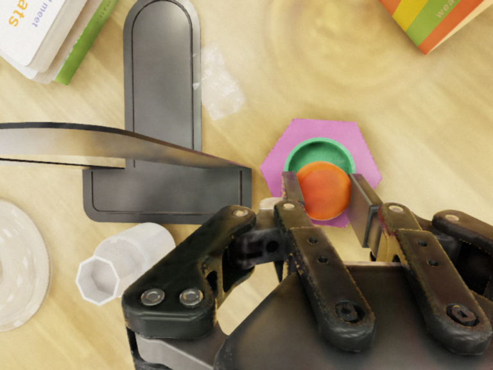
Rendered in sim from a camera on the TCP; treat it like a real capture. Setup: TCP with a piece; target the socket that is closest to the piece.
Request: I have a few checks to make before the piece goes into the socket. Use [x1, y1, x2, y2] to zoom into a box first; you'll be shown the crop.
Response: [230, 100, 370, 240]
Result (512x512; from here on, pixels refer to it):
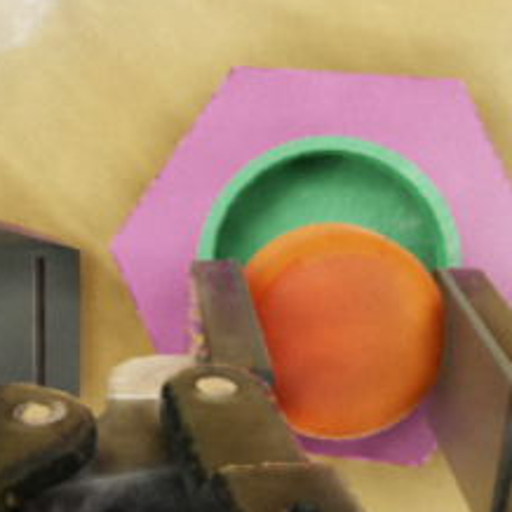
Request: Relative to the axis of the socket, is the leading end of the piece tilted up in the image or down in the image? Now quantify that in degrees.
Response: Up, 10°
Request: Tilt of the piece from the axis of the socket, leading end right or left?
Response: Left
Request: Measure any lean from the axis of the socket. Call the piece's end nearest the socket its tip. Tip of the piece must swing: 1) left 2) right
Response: 2
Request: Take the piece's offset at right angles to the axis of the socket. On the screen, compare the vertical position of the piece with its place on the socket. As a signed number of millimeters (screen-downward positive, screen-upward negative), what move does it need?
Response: -8.2 mm
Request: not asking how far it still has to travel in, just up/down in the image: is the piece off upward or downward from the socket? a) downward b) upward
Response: a
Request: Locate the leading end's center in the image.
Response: [325, 321]
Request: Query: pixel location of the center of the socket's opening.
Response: [326, 265]
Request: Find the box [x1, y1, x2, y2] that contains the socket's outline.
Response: [210, 149, 446, 380]
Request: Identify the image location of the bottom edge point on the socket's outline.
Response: [325, 380]
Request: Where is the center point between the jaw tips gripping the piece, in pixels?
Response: [327, 326]
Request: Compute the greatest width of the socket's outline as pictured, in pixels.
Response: 237 px
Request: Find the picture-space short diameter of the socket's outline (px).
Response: 229 px
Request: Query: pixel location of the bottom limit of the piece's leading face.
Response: [320, 418]
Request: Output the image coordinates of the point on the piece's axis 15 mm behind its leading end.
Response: [350, 346]
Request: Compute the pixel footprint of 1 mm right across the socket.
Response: 6.7
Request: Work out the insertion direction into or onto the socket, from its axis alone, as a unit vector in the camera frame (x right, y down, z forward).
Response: [0.17, -0.04, 0.98]
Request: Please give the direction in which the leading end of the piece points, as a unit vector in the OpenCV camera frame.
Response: [0.00, -0.22, 0.98]
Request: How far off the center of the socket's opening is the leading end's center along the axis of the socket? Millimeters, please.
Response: Hard to tell from nearly end-on: about 5 to 25 mm. A look from the side would help.
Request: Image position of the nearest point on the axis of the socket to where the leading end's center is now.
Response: [329, 265]
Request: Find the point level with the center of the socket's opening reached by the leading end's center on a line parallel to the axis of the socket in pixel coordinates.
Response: [322, 319]
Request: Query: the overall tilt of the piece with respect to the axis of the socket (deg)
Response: 14°
